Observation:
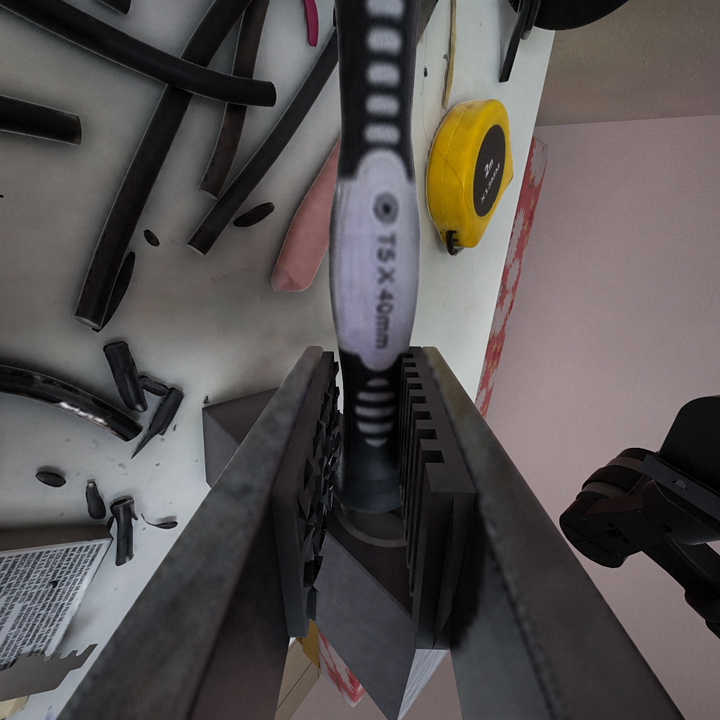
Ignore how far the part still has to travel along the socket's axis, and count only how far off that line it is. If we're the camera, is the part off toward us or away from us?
toward us
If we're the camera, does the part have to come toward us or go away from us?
away from us
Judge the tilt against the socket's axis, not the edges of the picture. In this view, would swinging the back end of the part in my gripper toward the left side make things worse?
Yes
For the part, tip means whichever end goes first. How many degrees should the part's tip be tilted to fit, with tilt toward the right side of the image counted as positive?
-6.1°
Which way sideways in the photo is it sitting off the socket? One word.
left
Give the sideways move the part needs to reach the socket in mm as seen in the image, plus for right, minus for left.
+3.1 mm
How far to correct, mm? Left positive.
-3.1 mm
